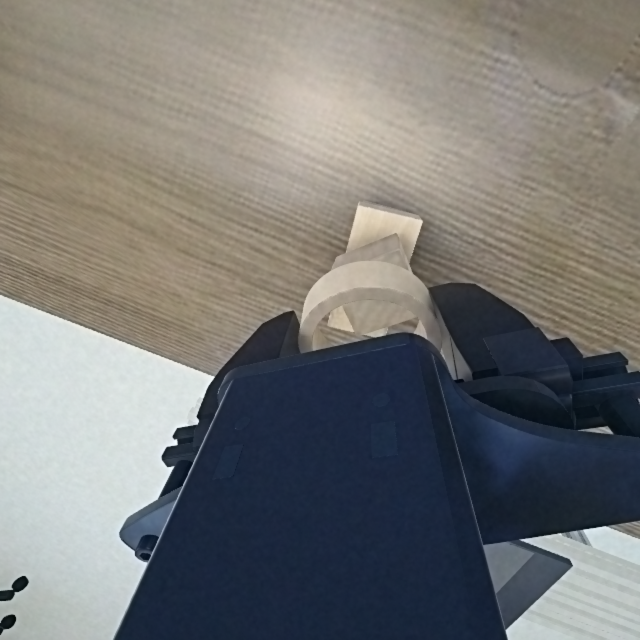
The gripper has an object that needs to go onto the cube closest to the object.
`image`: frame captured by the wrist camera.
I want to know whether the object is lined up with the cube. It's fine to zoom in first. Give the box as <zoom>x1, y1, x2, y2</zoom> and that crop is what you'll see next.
<zoom>240, 170, 490, 420</zoom>
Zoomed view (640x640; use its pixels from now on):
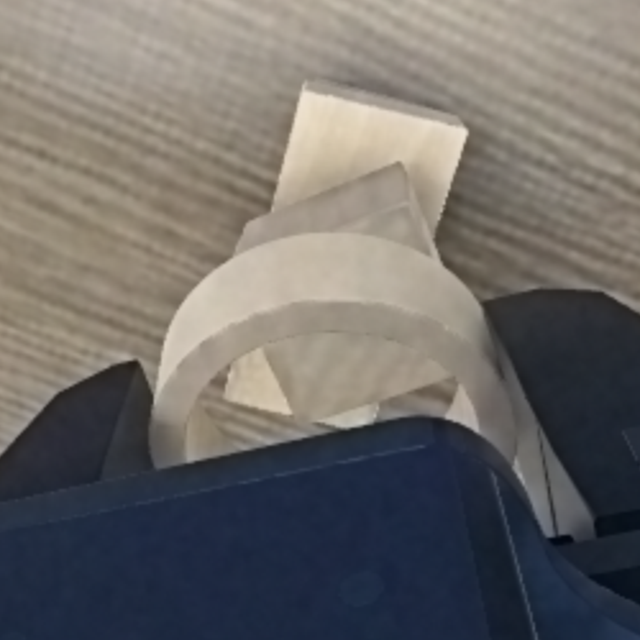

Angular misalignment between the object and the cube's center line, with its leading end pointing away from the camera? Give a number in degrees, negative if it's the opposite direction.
-13

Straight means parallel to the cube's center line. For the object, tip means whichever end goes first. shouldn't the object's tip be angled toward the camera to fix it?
no

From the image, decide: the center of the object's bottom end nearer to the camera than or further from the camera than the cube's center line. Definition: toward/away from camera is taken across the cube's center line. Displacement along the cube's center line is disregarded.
nearer

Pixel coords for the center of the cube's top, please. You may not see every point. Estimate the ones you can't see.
(351, 321)

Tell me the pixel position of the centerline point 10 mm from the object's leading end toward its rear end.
(329, 425)

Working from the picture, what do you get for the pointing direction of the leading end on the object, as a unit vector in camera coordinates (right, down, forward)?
[0.06, -0.59, 0.80]

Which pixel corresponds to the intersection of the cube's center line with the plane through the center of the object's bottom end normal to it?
(351, 388)

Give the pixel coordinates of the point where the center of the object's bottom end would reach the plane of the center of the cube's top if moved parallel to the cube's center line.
(329, 311)
